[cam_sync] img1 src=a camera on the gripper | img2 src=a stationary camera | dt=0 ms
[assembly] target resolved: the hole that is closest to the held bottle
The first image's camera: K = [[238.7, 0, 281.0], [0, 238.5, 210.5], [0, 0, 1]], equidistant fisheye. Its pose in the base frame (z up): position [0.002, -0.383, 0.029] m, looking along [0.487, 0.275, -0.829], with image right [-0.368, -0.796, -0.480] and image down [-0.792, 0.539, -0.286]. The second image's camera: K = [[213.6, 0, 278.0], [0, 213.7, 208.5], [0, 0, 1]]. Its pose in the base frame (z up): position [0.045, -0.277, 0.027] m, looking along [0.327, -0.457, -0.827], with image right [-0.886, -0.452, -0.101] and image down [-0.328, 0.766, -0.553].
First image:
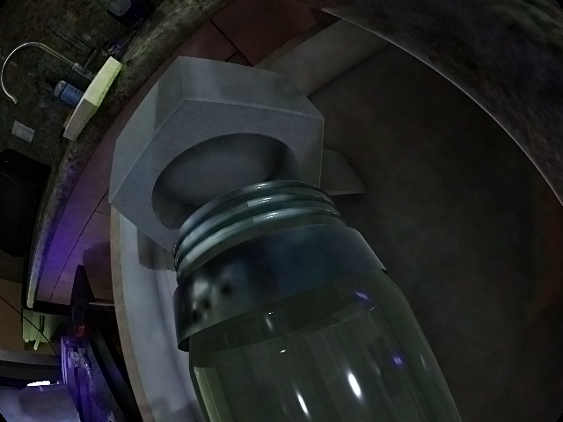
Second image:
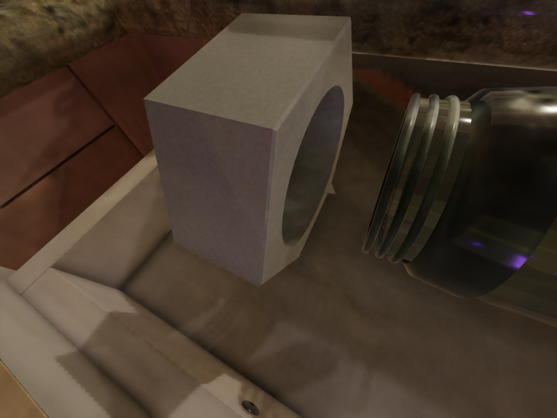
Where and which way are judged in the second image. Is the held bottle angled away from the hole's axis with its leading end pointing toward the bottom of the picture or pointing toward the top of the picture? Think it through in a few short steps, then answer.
Leading end at [384, 179]
30 mm back along its center line: [475, 198]
If it were straight, that would be at [471, 202]
The difference has a component of 4.8 px toward the top of the picture
At about 2.97 px/mm, that's 4.8 / 2.97 = 1.6 mm
Its tail end leans asin(1.6 / 30) = 3° that way, so its leading end points toward the bottom of the picture
Answer: down
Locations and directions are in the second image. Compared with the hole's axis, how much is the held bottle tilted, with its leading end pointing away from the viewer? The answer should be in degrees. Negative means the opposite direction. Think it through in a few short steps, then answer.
Leading end at [384, 179]
30 mm back along its center line: [475, 198]
If it were straight, that would be at [471, 202]
The difference has a component of 1.7 px toward the viewer
At about 1.3 px/mm, that's 1.7 / 1.3 = 1.3 mm
Its tail end leans asin(1.3 / 30) = 2° that way, so its leading end points away from the viewer
Answer: 2
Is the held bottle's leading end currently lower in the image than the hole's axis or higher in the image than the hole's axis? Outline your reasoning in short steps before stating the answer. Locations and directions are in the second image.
Leading end at [384, 179], hole at [317, 174]
Gap along the axis ≈ 26.4 mm
Pushed straight in, it lands at [322, 162]
Its miss has a component of 13.0 px toward the top of the picture
Scale that way ≈ 2.32 px/mm
Offset = 13.0 / 2.32 = 5.6 mm
Answer: higher
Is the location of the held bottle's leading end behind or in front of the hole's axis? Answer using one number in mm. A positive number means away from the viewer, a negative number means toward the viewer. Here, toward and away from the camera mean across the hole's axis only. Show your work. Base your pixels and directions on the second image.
The second image: leading end at [384, 179], hole at [317, 174]
The first image: leading end at [256, 240], hole at [229, 196]
Let g be the gap along the axis, d the offset away from the second image's camera, and s the offset downward in the second image
s ≈ -5.6 mm
In the second image it looks 26.4 mm out along the axis: 0.98 g + 0.21 d + 0.01 s = 26.4
In the first image it looks 4.5 mm across the axis (right is positive): 0.96 d - 0.28 s = 4.5
Solving: g = 26.3 mm, d = 3.1 mm
Answer: 3.1
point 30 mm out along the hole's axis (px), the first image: [250, 256]
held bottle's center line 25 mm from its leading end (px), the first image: [279, 302]
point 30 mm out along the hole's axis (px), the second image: [389, 195]
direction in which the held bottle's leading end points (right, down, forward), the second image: [-0.88, -0.28, 0.38]
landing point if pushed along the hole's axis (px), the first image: [237, 187]
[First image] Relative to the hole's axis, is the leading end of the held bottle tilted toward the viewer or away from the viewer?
away
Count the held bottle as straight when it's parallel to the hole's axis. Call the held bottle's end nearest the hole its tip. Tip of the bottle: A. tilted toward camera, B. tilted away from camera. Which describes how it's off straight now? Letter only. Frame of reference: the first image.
B
